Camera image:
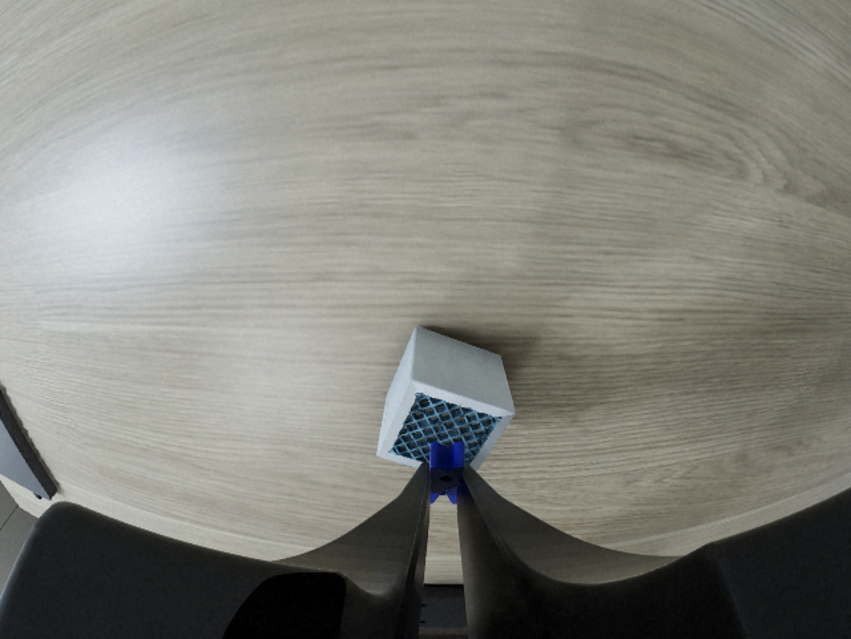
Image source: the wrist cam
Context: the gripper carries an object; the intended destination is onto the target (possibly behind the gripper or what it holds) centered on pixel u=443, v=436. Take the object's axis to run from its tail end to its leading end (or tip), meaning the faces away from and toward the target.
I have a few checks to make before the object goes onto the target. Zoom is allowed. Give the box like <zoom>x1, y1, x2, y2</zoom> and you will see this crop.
<zoom>320, 330, 560, 570</zoom>
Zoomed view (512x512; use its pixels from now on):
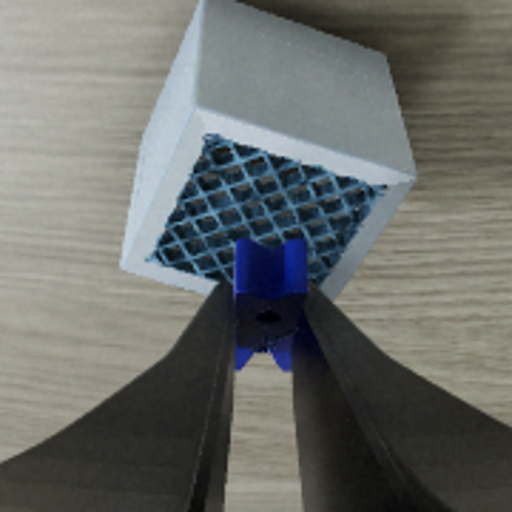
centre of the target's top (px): (262, 227)
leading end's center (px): (263, 289)
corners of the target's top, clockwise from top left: (191, 101), (422, 174), (319, 325), (116, 270)
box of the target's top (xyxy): [116, 101, 422, 325]
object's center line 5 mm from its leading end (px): (263, 320)
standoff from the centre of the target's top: 15 mm
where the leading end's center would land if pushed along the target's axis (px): (262, 226)
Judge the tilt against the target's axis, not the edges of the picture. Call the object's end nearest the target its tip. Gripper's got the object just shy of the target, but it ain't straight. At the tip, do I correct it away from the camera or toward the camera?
Away
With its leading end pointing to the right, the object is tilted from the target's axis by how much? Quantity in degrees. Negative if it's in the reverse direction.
1.1
